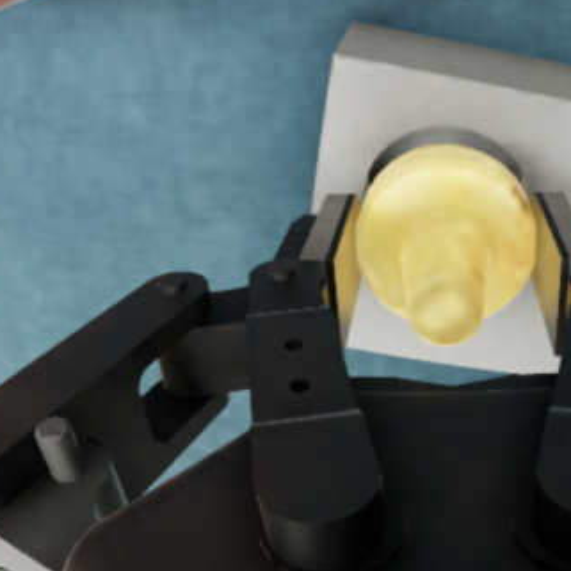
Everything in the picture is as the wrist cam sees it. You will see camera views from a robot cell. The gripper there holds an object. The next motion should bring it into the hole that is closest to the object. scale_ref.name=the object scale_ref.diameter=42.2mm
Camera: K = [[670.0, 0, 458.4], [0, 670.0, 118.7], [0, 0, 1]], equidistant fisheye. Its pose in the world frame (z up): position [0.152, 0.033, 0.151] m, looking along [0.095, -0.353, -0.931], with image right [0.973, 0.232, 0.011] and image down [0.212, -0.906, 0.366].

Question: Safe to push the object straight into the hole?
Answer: No. Tilt the object's back end 11 deg away from the camera, pivoting on its leading end. Then slide it straight in.
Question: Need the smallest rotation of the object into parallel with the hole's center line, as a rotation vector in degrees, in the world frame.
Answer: [11, 2, 0]
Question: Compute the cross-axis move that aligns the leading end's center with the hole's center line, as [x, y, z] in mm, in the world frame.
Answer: [-0.4, 0.0, 0.0]
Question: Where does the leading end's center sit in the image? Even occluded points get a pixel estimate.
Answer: (445, 226)
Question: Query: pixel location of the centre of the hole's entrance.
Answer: (444, 203)
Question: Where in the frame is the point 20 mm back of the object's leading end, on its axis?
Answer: (446, 257)
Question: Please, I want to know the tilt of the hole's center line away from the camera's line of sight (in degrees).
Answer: 29
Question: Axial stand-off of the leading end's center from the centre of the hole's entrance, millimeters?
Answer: 11 mm
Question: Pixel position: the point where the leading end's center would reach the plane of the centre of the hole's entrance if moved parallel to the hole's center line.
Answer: (445, 204)
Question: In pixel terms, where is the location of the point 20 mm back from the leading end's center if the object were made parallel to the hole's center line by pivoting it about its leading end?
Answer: (445, 273)
